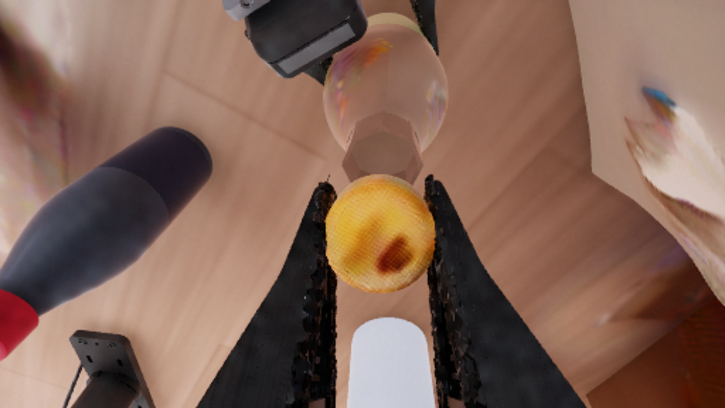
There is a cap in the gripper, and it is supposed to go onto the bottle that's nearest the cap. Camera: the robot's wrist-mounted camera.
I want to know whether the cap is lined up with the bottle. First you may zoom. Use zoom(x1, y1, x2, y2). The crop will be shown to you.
zoom(220, 40, 500, 320)
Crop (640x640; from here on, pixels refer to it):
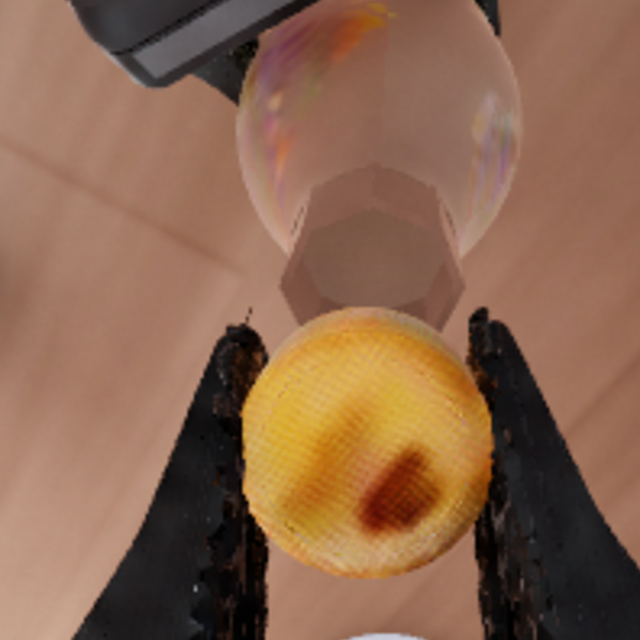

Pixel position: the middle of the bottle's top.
[370, 286]

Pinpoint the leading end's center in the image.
[365, 417]

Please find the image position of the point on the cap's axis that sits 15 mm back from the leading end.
[364, 450]

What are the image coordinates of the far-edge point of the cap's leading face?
[361, 522]

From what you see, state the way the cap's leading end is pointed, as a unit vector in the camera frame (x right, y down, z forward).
[0.06, -0.22, 0.97]

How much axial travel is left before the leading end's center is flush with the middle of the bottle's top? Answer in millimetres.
10.6 mm

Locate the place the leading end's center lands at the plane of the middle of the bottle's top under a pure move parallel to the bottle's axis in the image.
[367, 377]

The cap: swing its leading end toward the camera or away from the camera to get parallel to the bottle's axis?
Toward

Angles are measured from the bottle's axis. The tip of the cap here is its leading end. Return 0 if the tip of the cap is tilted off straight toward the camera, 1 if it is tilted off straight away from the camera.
1

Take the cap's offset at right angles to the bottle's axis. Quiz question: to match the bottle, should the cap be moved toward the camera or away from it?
Toward it

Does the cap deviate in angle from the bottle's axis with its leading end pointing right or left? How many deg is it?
0°
